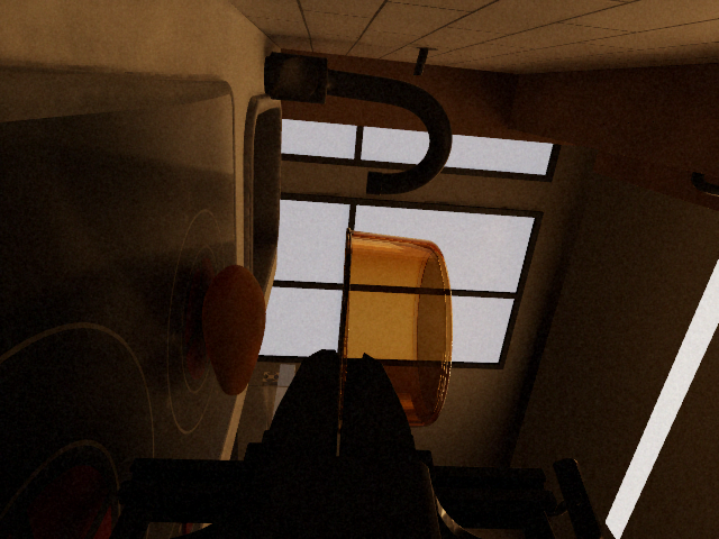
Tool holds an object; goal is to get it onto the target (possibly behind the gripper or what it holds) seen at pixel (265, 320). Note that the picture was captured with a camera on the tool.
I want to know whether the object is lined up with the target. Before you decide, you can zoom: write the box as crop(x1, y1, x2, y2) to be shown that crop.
crop(140, 190, 430, 480)
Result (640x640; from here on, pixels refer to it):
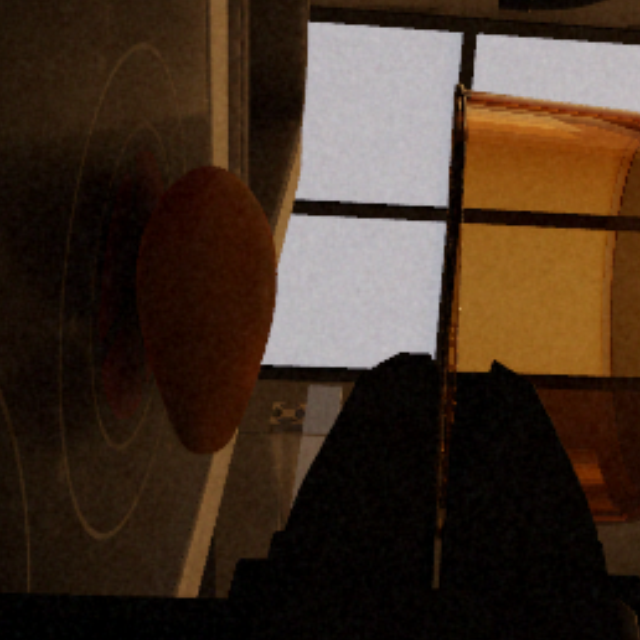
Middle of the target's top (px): (275, 289)
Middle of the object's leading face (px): (445, 304)
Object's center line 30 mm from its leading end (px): (599, 310)
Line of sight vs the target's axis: 85°
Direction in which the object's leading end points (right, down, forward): [-1.00, -0.04, -0.04]
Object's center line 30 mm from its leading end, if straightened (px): (597, 310)
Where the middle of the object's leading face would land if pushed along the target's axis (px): (273, 297)

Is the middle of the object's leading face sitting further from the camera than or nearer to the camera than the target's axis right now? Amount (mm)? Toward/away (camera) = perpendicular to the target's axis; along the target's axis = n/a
Hard to tell from this view: somewhere between 10.0 mm nearer and 10.0 mm further. I'd look again from closer, or from another side.

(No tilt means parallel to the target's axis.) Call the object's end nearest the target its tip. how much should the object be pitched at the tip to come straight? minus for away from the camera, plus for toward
+4°

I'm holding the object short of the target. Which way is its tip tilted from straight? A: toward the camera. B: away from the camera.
B

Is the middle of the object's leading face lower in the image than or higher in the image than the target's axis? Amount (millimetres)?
Lower, 1.5 mm

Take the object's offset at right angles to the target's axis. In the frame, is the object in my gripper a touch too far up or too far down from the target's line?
down
